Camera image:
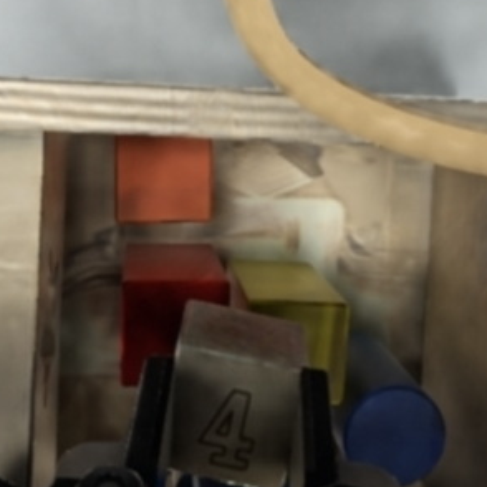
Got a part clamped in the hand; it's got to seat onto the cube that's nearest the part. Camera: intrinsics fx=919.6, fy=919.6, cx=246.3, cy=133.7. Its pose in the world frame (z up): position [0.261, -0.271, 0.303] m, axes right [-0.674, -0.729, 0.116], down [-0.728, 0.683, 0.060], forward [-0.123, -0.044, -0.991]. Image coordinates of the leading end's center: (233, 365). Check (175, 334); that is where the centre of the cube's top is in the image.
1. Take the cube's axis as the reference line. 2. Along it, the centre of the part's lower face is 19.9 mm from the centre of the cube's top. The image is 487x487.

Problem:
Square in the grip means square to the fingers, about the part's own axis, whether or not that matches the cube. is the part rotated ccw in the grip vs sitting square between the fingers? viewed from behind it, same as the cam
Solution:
no
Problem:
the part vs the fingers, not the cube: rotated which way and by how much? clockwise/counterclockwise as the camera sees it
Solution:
clockwise, 8.3°
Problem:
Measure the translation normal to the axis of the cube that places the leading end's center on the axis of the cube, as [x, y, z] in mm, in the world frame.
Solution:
[11.0, 8.0, 0.0]
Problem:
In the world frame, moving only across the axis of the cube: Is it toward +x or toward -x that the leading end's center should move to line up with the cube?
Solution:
+x
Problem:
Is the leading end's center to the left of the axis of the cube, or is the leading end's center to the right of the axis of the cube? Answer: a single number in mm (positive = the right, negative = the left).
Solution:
12.4
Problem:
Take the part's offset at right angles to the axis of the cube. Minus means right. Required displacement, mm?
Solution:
12.4 mm
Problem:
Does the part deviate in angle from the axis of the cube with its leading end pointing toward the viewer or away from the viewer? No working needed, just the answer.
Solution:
toward
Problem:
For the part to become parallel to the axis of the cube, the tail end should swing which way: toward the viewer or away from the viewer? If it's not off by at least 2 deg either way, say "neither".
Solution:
toward
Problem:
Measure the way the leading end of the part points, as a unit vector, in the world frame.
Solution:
[0.01, -0.17, -0.99]
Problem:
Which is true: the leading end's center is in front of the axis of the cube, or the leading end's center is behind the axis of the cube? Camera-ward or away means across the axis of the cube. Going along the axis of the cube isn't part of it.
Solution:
behind
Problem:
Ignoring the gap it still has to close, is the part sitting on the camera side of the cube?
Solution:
No
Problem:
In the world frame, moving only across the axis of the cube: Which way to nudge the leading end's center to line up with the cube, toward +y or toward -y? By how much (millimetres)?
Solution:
+y, 8.0 mm
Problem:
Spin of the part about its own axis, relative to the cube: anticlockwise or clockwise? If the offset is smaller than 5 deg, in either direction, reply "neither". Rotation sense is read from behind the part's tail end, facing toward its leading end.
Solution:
clockwise
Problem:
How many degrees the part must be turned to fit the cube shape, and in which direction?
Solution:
11.0° counterclockwise
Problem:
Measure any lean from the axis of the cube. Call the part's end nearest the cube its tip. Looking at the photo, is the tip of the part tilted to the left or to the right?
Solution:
To the right.
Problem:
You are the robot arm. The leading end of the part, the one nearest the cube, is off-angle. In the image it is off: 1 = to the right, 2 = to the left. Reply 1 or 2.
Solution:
1
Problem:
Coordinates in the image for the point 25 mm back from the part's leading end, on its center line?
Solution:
(231, 414)
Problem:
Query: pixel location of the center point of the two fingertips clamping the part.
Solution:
(234, 393)
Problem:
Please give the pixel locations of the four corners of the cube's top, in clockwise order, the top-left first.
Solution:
(121, 280), (231, 280), (228, 387), (119, 388)
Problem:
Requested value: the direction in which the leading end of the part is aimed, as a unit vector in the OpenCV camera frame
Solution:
[0.00, -0.18, 0.98]
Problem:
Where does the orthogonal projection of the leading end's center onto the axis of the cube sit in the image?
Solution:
(178, 357)
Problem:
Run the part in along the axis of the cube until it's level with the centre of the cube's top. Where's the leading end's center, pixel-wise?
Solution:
(225, 342)
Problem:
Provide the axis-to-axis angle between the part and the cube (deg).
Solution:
9.7 deg
